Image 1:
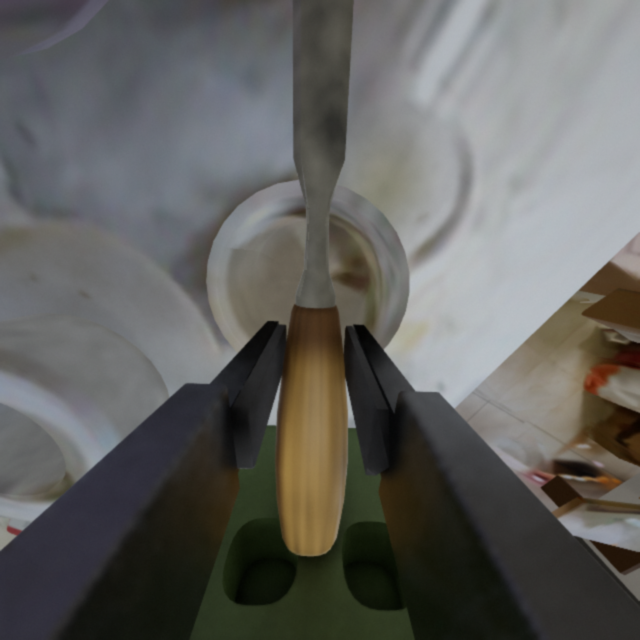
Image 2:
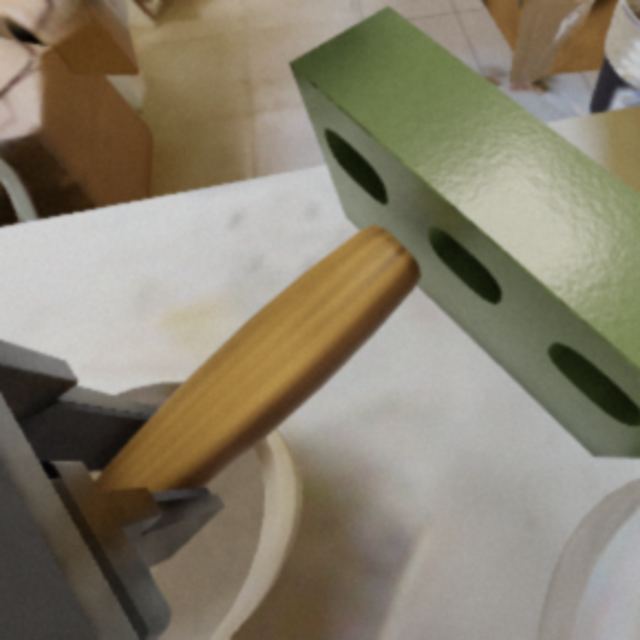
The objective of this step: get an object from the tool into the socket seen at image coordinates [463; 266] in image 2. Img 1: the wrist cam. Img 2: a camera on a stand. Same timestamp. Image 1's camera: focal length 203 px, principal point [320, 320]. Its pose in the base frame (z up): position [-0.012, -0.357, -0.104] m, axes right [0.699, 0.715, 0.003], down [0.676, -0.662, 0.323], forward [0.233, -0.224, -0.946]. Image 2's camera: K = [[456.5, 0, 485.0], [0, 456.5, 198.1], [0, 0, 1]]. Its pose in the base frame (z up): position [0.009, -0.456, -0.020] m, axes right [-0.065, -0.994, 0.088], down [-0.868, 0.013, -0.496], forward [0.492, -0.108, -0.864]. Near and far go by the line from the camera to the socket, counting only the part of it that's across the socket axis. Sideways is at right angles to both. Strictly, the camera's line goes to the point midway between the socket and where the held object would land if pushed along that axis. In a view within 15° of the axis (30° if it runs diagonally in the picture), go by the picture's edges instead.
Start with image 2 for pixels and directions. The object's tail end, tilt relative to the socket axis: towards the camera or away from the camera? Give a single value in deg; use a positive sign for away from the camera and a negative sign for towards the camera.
4

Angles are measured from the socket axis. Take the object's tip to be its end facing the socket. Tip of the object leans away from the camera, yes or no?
No

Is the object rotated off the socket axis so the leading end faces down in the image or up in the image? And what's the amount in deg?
Up, 1°

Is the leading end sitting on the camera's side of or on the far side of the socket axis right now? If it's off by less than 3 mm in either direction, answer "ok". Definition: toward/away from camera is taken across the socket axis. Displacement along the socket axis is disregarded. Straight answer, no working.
Far side

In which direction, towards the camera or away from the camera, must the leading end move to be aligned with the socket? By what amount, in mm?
Towards, 11 mm
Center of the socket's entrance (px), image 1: [262, 555]
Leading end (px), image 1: [309, 529]
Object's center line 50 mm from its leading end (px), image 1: [312, 439]
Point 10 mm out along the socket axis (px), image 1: [261, 542]
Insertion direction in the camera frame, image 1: [-0.03, 0.95, 0.32]
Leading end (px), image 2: [400, 248]
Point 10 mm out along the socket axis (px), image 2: [441, 288]
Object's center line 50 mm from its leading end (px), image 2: [272, 365]
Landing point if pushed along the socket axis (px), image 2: [418, 231]
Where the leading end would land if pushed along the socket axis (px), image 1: [309, 540]

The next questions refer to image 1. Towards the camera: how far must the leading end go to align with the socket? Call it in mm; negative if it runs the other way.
1

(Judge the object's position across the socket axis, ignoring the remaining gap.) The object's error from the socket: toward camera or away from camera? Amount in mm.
Away from camera, 1 mm.

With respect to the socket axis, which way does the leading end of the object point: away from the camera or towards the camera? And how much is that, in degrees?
Towards, 4°
